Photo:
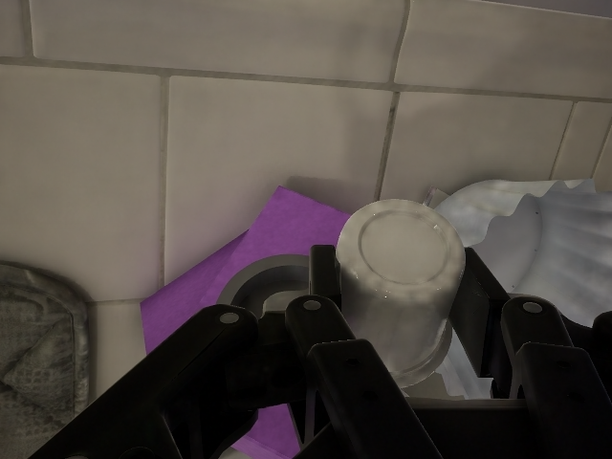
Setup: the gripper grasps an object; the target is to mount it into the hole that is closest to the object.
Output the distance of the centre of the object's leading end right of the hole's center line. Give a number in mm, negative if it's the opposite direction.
+30

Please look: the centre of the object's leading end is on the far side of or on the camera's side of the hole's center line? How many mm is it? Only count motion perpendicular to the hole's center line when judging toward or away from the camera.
camera's side, 4 mm
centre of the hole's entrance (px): (292, 320)
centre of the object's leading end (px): (379, 319)
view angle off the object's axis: 28°
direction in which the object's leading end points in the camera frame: [-0.05, 0.59, 0.81]
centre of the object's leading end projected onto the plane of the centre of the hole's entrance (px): (368, 348)
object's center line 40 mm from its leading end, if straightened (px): (402, 254)
